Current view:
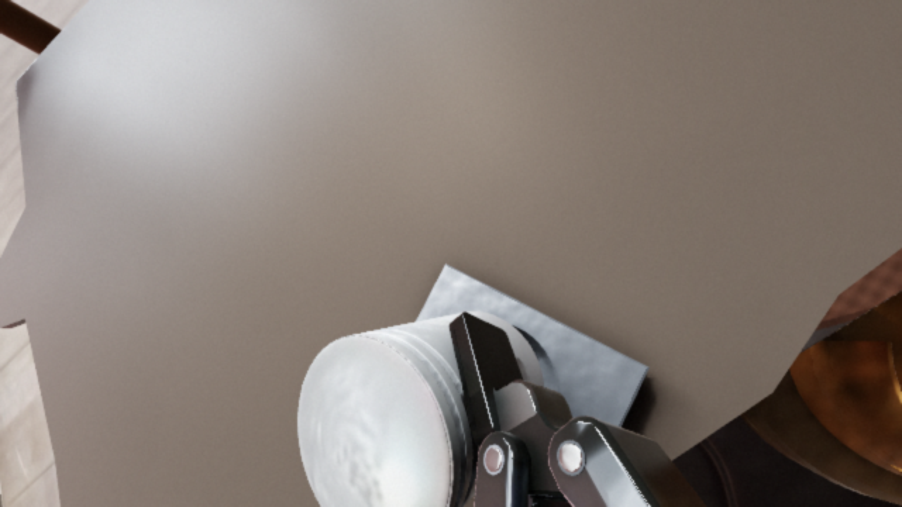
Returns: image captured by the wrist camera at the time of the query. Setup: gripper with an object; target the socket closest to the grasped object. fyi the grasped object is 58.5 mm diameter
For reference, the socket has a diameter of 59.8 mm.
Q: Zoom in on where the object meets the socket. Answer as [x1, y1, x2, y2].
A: [240, 147, 600, 507]
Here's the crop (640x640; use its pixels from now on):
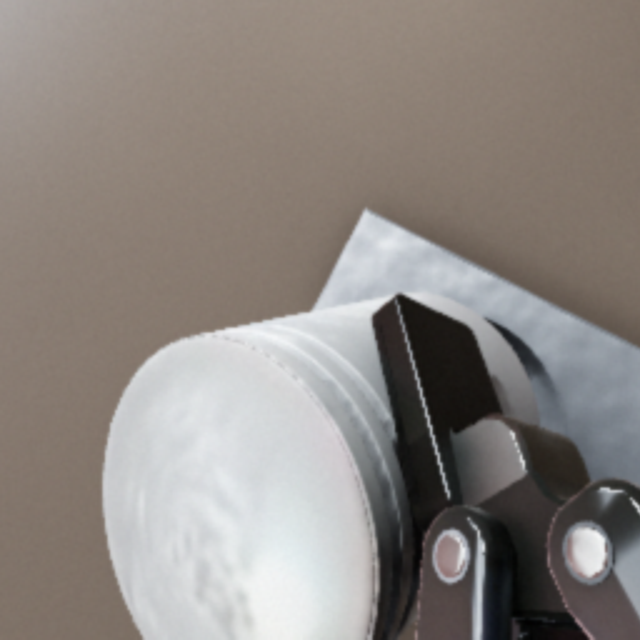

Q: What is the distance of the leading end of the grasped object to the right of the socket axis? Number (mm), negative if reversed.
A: -1.8

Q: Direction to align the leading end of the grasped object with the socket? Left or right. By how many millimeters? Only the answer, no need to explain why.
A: 1.8 mm right

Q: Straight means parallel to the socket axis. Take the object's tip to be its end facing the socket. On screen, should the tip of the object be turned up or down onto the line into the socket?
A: down

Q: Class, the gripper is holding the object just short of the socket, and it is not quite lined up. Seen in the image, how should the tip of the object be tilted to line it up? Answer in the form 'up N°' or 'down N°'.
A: down 9°

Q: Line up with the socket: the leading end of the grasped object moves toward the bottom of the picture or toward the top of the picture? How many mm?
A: 4.4 mm down

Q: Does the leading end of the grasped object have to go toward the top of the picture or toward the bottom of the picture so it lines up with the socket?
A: down

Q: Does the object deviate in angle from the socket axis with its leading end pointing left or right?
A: right

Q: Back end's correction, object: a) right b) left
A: a
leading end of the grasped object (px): (423, 413)
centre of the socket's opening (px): (449, 422)
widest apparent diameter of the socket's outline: 236 px
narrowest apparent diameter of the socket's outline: 214 px
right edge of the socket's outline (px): (563, 427)
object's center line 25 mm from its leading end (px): (367, 444)
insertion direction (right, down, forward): [0.31, 0.22, 0.93]
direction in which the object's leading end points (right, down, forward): [0.54, 0.03, 0.84]
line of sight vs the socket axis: 13°

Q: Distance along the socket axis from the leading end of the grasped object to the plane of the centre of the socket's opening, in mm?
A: Unclear from nearly end-on: about 17 to 37 mm. A look from the side would settle it.
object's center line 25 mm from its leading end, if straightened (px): (394, 426)
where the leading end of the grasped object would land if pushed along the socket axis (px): (442, 405)
